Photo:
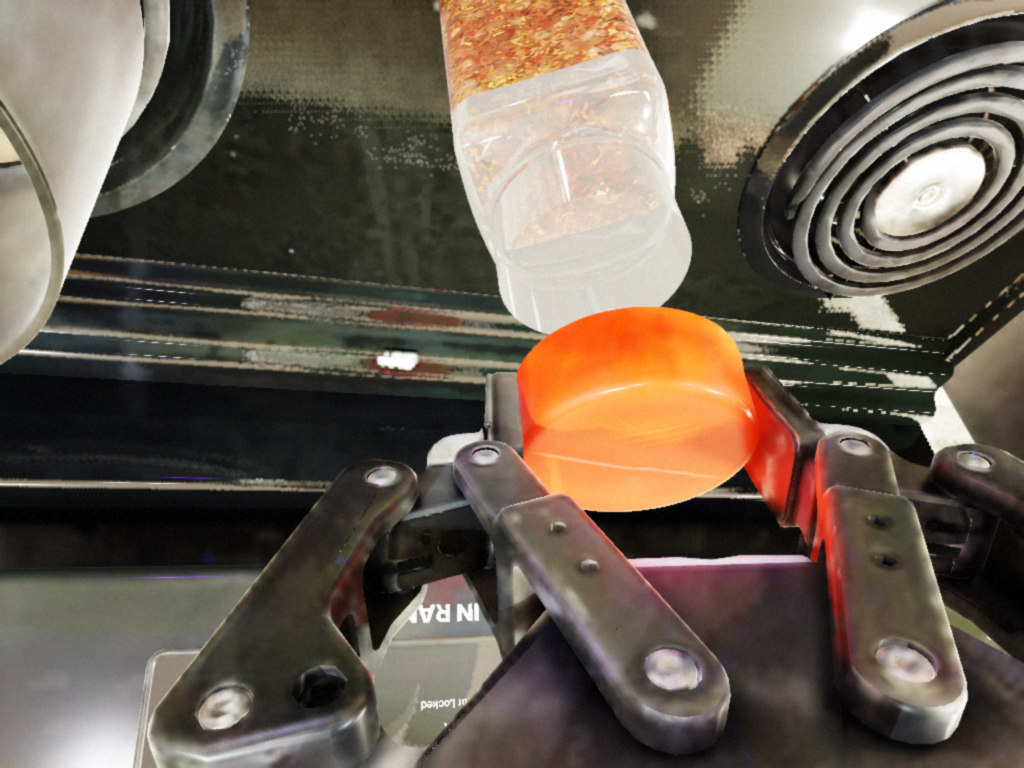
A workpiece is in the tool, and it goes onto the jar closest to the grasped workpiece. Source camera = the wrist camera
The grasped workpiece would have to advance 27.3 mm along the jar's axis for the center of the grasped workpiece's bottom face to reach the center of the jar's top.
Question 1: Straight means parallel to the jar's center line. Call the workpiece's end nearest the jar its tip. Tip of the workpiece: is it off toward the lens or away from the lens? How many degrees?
Away from the lens, 2°
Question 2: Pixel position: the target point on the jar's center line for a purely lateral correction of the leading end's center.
(616, 355)
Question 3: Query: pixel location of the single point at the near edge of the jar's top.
(575, 198)
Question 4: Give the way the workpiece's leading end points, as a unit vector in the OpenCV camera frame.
[-0.03, -0.79, 0.61]
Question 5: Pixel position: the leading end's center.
(624, 383)
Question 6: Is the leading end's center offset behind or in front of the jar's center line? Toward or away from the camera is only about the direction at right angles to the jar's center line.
Behind
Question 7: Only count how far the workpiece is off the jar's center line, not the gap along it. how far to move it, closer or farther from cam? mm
closer, 12.0 mm
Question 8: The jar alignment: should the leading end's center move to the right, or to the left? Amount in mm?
Left, 0.1 mm
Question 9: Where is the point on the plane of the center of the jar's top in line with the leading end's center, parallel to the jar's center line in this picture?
(603, 303)
